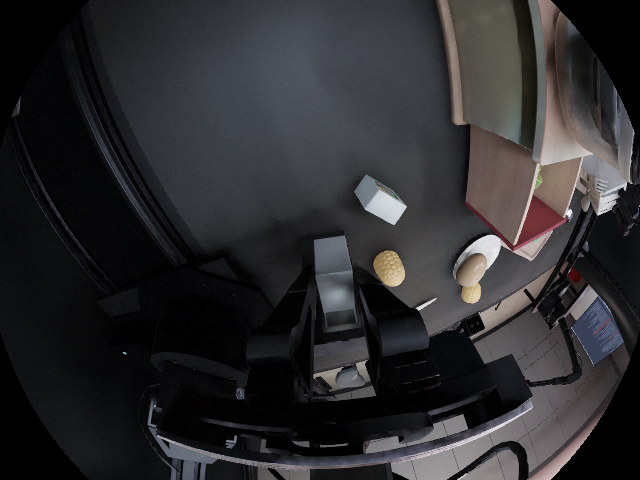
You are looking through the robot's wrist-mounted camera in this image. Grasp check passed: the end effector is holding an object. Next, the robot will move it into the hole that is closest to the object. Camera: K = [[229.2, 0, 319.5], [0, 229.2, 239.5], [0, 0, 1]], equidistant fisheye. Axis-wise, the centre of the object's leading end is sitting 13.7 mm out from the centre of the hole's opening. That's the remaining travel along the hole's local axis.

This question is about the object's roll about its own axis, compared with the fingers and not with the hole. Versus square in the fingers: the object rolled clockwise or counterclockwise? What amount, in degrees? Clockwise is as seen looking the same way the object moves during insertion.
1° counterclockwise
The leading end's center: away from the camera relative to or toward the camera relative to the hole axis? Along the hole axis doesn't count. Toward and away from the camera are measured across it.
Away
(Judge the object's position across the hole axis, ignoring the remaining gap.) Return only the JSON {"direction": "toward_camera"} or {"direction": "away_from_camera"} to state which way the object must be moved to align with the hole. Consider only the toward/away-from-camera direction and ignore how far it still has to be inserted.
{"direction": "toward_camera"}
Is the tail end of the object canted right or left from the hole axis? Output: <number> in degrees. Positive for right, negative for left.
0
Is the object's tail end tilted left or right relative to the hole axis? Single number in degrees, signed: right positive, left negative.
0
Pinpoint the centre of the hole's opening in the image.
[338, 304]
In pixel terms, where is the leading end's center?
[336, 291]
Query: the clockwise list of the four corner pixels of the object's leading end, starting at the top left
[321, 276], [348, 272], [355, 309], [323, 313]
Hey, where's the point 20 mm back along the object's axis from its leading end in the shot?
[334, 272]
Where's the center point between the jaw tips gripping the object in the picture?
[334, 271]
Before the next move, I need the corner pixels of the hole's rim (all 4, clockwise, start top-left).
[321, 288], [350, 284], [358, 322], [325, 327]
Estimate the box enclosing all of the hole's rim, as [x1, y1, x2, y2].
[321, 284, 358, 327]
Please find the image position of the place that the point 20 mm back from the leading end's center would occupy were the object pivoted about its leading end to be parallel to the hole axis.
[334, 272]
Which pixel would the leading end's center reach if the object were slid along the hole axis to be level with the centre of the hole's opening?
[338, 303]
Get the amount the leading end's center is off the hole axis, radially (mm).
1.6
